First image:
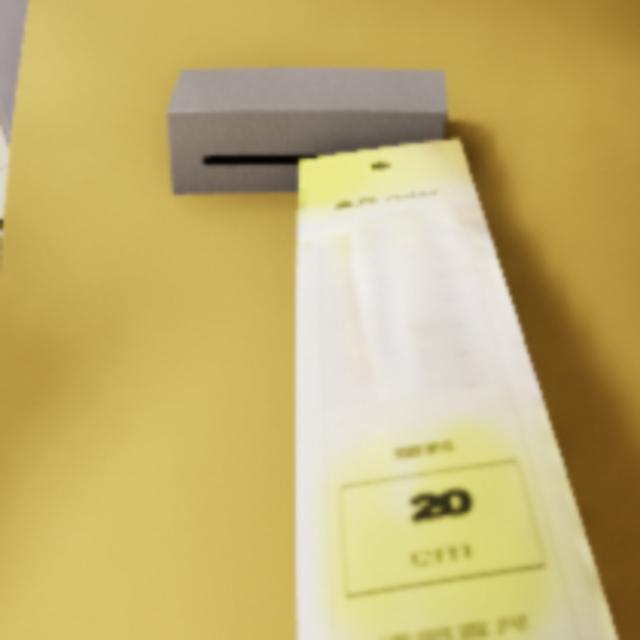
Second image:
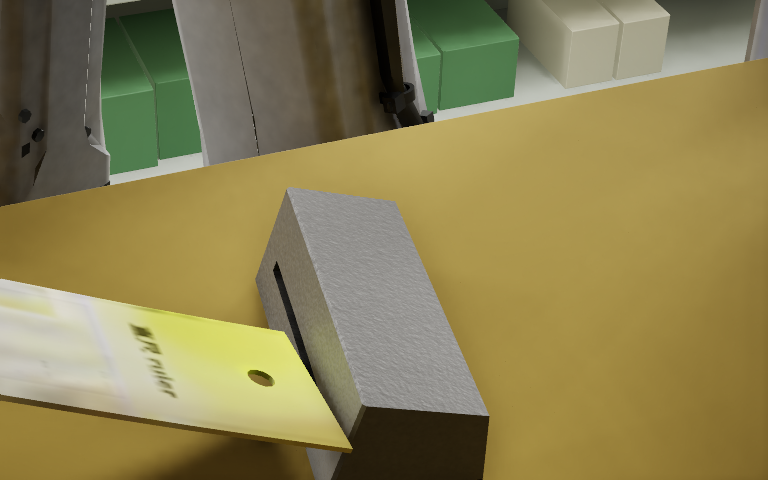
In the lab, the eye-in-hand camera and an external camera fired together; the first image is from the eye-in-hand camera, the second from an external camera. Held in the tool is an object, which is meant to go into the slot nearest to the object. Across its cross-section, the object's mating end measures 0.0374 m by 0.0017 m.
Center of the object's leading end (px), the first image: (379, 150)
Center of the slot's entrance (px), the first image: (284, 159)
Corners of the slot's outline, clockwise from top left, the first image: (202, 155), (365, 155), (365, 165), (203, 165)
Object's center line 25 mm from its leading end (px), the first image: (384, 187)
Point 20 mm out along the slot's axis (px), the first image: (277, 201)
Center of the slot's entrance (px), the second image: (294, 326)
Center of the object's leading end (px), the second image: (315, 389)
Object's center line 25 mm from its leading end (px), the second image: (188, 365)
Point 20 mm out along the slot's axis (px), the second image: (193, 316)
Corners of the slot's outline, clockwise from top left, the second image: (276, 259), (318, 388), (313, 400), (272, 270)
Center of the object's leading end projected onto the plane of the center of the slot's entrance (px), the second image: (326, 390)
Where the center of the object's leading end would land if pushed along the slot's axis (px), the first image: (379, 146)
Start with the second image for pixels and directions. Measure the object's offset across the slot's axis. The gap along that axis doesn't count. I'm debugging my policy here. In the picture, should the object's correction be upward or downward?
Upward
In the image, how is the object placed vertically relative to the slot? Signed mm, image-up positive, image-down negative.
-11.1 mm
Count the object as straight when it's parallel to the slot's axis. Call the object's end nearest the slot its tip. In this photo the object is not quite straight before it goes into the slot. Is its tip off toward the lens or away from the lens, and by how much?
Away from the lens, 8°
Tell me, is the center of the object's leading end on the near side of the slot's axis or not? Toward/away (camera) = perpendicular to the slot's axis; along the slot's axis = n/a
Yes
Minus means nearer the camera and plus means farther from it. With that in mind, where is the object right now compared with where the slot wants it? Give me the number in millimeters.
-19.7 mm
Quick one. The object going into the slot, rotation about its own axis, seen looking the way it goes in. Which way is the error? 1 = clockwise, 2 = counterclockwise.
2
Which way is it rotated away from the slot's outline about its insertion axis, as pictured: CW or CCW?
CCW
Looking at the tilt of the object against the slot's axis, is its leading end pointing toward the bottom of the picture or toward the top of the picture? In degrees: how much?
5° down
